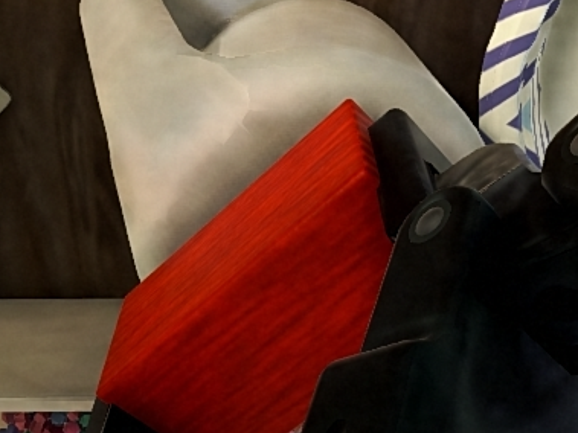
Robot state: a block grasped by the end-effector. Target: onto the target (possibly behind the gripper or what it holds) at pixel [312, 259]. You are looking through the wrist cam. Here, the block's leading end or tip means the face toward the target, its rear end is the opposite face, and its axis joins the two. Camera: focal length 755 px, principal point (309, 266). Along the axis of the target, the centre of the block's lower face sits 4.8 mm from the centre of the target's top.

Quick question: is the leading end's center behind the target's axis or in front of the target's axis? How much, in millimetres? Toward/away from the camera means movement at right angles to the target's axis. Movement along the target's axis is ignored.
in front, 4.1 mm

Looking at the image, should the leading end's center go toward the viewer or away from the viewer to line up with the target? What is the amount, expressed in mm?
away, 4.1 mm

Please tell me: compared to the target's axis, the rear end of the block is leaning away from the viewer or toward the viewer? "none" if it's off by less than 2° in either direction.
away

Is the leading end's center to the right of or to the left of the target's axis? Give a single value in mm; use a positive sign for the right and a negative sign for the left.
-5.6

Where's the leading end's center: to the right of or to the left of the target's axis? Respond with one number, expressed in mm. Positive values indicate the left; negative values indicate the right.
+5.6

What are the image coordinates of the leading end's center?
(283, 251)

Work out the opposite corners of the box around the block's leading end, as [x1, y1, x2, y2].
[122, 94, 453, 377]

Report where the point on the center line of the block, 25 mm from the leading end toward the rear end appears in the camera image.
(284, 330)

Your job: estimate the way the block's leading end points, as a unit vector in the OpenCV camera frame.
[-0.03, -0.53, 0.84]

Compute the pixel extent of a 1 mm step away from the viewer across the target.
4.5

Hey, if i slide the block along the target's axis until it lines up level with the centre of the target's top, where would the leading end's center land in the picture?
(283, 241)

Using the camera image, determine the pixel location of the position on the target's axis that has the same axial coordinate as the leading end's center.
(312, 270)
